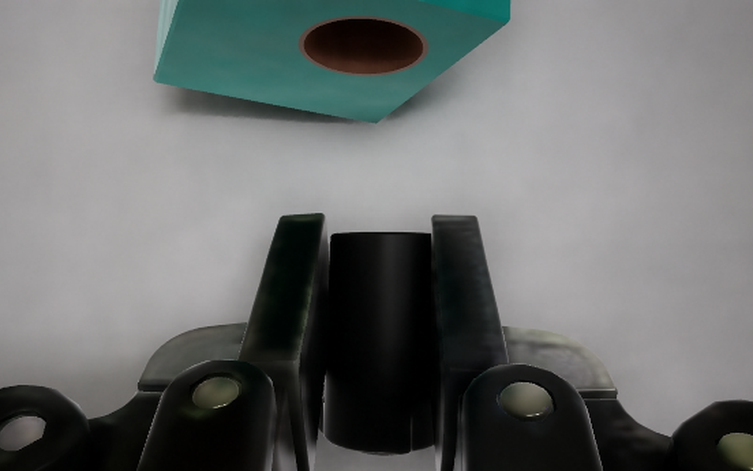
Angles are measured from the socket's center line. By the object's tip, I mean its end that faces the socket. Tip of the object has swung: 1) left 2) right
1
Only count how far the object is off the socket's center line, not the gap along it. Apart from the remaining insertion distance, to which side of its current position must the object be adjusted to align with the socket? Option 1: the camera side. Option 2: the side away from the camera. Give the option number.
1
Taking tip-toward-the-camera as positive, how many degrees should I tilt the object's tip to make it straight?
-10.4 degrees
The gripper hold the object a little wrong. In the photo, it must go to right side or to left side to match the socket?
Left side
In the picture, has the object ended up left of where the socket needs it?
No
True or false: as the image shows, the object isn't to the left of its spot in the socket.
True
